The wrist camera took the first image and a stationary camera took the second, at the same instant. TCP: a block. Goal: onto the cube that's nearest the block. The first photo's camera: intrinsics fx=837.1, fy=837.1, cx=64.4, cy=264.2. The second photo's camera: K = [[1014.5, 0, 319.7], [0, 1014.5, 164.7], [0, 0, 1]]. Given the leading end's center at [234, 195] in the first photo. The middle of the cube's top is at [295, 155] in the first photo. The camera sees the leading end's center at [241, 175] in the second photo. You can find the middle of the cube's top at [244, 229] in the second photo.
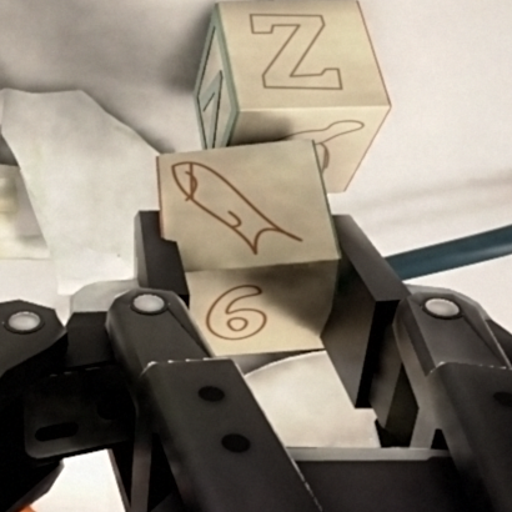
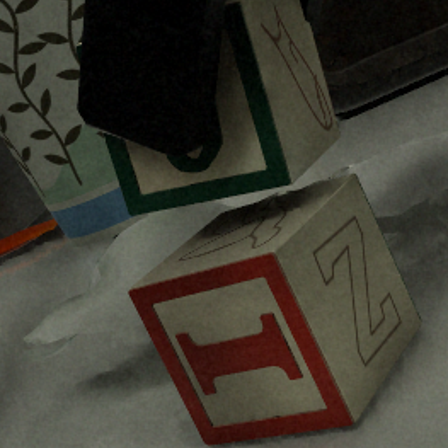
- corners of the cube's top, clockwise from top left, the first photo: [236, 110], [394, 106], [345, 194], [209, 198]
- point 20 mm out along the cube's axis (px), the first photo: [314, 238]
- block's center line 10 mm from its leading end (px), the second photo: [224, 121]
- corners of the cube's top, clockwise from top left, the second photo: [124, 291], [221, 211], [357, 170], [272, 251]
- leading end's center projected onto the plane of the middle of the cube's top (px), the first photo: [230, 172]
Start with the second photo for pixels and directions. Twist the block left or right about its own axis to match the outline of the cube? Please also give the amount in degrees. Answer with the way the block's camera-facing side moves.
left, 11 degrees
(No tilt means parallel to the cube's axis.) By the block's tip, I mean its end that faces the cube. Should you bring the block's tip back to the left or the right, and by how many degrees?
The right, 9°
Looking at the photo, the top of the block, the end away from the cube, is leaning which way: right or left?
right
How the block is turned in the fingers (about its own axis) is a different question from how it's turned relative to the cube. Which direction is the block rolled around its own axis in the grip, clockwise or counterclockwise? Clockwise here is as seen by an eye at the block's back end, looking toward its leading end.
counterclockwise
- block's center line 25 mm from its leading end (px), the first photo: [248, 293]
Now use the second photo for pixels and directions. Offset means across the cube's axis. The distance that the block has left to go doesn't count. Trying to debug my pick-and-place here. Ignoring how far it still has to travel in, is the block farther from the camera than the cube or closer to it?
Farther
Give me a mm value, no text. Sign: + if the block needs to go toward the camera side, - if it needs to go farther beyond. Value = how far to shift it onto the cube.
13
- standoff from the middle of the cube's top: 6 mm
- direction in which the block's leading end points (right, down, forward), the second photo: [0.26, 0.94, 0.20]
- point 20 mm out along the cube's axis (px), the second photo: [191, 118]
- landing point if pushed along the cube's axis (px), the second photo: [255, 205]
